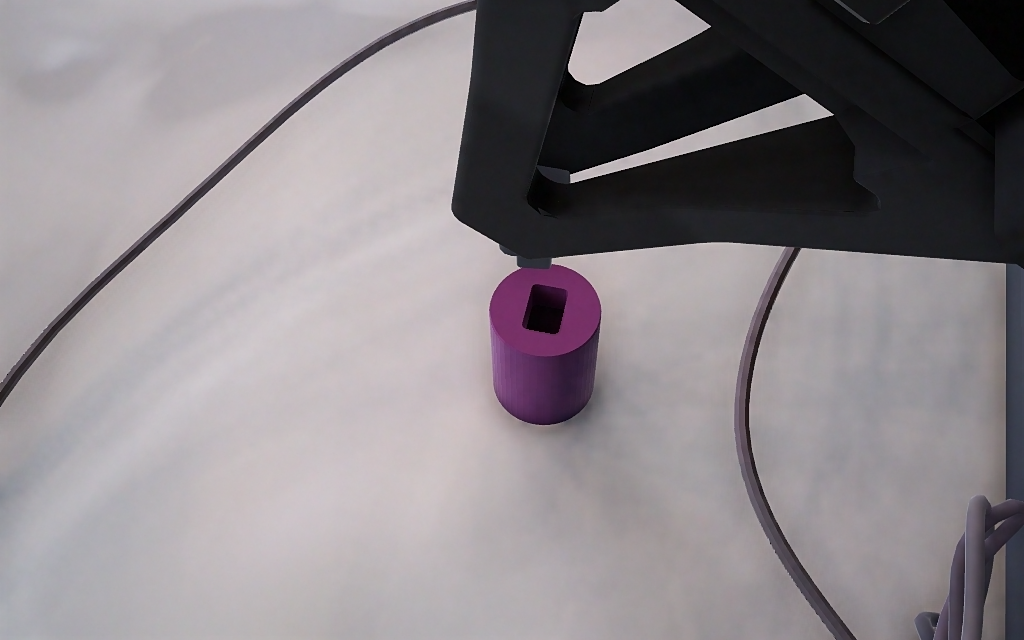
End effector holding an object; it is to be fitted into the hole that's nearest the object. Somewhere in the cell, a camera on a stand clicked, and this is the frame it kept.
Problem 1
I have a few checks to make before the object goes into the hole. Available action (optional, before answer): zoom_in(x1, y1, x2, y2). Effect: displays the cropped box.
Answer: zoom_in(400, 180, 650, 430)
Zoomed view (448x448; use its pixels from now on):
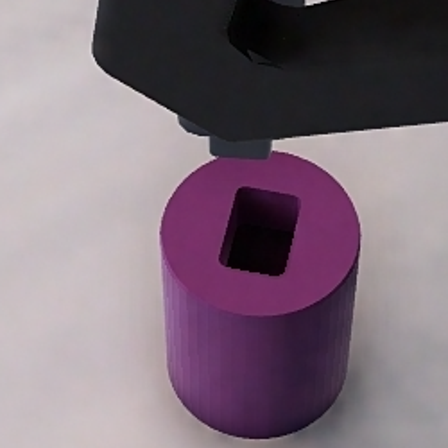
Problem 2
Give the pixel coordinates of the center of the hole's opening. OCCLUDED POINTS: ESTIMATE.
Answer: (260, 230)
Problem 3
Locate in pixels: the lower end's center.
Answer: (243, 119)
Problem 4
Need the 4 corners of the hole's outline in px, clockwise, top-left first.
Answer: (238, 184), (303, 196), (283, 277), (216, 265)
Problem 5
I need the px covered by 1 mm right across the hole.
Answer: 10.0
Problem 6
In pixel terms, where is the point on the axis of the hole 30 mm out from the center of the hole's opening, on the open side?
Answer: (264, 43)
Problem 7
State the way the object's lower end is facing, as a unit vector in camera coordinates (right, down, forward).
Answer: [0.02, 0.55, 0.84]
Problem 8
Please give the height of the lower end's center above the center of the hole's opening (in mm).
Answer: 24 mm
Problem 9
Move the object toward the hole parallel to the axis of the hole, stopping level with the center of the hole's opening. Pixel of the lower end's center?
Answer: (242, 262)
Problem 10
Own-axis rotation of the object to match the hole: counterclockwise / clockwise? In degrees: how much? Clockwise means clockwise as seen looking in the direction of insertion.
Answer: Clockwise, 7.3 degrees
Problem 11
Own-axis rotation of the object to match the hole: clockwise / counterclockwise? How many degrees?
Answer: Clockwise, 7.3 degrees
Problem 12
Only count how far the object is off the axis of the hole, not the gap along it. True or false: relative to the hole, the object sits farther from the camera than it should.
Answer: False
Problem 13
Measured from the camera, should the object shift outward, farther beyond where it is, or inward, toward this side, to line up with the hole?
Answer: Outward
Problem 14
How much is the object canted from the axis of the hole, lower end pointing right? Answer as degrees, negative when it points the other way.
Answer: 0.5
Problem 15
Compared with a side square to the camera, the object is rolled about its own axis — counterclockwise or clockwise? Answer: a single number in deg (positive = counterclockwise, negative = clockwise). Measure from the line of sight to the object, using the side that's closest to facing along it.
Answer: -5.3
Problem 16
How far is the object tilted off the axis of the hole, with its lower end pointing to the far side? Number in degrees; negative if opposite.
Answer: -0.8
